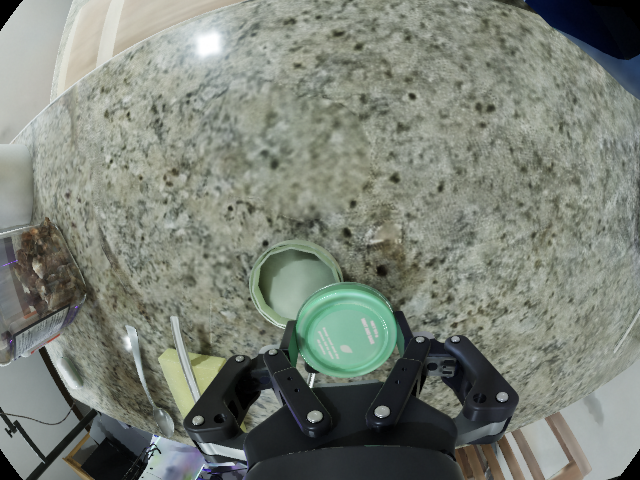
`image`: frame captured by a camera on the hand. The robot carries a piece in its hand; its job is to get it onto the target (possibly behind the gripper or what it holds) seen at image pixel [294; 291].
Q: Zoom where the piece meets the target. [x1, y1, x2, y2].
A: [190, 150, 450, 410]
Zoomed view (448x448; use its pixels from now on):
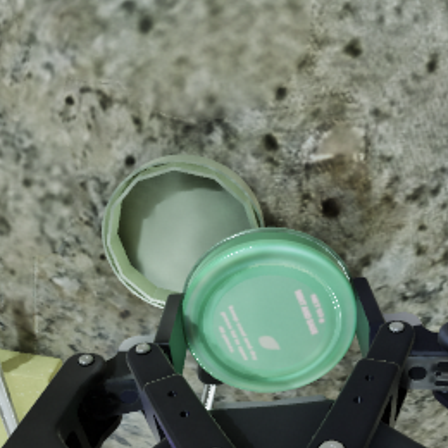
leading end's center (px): (269, 308)
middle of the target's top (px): (180, 242)
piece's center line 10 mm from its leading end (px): (269, 320)
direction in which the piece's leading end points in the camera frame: [0.07, -0.18, 0.98]
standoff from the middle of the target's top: 3 mm
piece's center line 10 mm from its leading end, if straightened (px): (269, 321)
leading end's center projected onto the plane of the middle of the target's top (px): (268, 304)
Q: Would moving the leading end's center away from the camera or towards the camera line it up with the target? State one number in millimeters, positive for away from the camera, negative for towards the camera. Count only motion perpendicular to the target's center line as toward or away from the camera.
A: -22
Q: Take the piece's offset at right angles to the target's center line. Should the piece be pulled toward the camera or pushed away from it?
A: pulled
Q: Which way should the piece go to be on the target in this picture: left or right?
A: left
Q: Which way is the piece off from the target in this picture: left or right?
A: right
